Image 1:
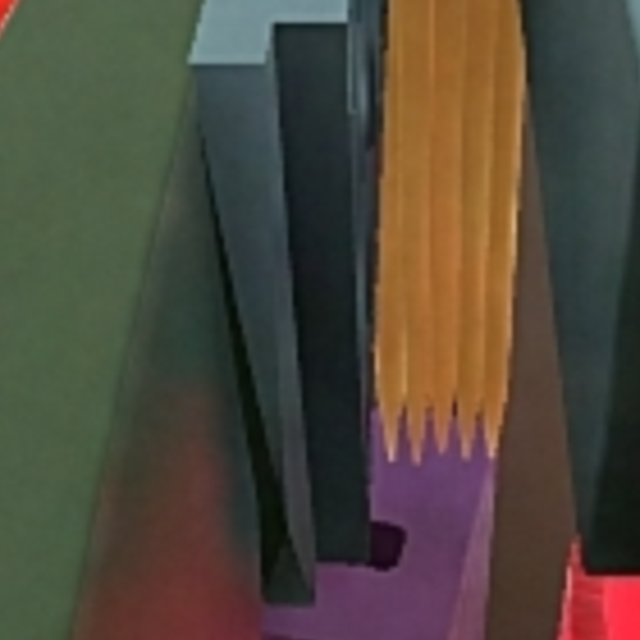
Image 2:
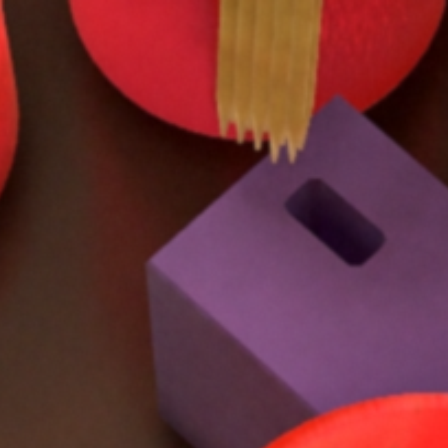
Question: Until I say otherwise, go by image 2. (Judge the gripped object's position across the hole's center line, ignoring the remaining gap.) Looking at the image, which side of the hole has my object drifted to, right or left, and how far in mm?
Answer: Left, 7.7 mm

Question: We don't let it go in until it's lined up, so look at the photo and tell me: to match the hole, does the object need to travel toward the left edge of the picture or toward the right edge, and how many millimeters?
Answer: Toward the right edge, 7.7 mm

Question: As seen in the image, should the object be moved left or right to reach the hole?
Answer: Right

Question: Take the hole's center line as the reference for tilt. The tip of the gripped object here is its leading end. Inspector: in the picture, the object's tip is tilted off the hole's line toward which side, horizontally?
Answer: Left

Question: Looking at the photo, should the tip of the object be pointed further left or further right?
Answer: It should be pointed further right.

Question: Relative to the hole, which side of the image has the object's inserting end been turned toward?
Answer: Left

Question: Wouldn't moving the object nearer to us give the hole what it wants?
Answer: Yes

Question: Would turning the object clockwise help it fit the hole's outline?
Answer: Yes.

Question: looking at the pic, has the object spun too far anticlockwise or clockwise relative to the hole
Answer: anticlockwise

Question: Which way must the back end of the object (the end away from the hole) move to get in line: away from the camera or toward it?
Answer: Toward it

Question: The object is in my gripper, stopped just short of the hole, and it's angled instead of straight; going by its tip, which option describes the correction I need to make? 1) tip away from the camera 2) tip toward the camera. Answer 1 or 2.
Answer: 1

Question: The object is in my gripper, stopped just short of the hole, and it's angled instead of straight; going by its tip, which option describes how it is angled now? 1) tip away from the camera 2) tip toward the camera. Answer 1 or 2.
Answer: 2
